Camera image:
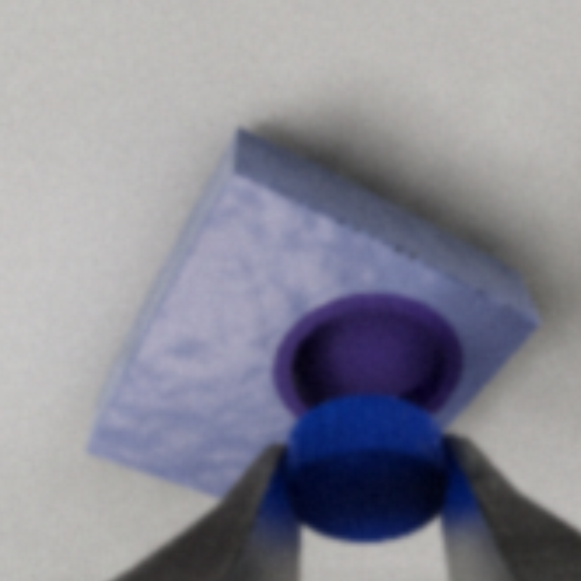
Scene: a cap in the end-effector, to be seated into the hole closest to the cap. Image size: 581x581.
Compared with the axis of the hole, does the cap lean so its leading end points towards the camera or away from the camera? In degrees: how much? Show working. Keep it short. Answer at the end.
Leading end at (365, 449)
10 mm back along its center line: (367, 490)
If it were straight, that would be at (370, 488)
The difference has a component of 2.3 px away from the camera
At about 3.58 px/mm, that's 2.3 / 3.58 = 0.6 mm
Its back end leans asin(0.6 / 10) = 3° that way, so its leading end points towards the camera
Answer: 3 degrees towards
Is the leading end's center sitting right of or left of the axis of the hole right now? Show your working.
Leading end at (365, 449), hole at (368, 371)
Gap along the axis ≈ 22.6 mm
Pushed straight in, it lands at (356, 373)
Its miss has a component of 12.9 px left
Scale that way ≈ 4.7 px/mm
Offset = 12.9 / 4.7 = 2.7 mm
Answer: Left
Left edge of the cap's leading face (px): (287, 455)
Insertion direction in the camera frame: [-0.10, -0.68, 0.73]
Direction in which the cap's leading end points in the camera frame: [-0.04, -0.73, 0.68]
